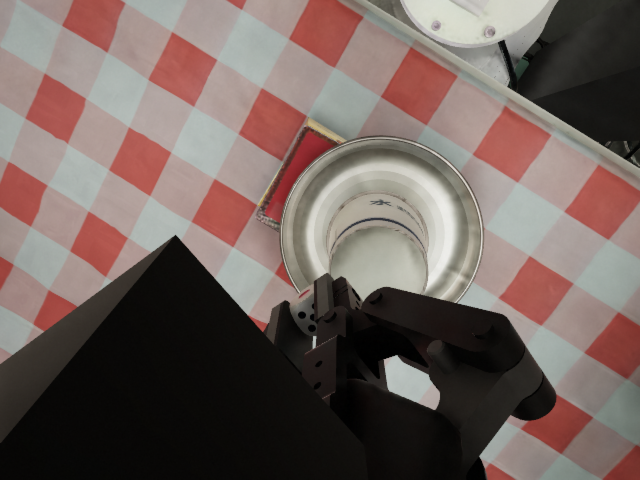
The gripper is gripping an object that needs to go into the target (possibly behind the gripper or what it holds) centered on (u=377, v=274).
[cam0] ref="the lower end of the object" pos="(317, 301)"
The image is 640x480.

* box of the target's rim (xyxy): [330, 227, 426, 319]
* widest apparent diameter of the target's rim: 96 px
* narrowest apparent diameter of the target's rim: 92 px
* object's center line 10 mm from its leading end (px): (315, 310)
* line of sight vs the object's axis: 23°
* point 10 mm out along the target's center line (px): (377, 279)
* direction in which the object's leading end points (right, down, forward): [0.08, -0.26, 0.96]
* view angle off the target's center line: 16°
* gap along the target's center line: 30.9 mm
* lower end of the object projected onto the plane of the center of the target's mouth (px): (324, 282)
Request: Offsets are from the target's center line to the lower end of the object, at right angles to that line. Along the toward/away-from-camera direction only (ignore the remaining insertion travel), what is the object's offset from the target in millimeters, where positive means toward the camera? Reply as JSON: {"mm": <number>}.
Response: {"mm": -9.9}
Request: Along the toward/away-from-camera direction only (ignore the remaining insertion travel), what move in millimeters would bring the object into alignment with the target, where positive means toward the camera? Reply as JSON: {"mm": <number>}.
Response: {"mm": 9.9}
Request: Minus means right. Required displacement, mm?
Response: -26.9 mm
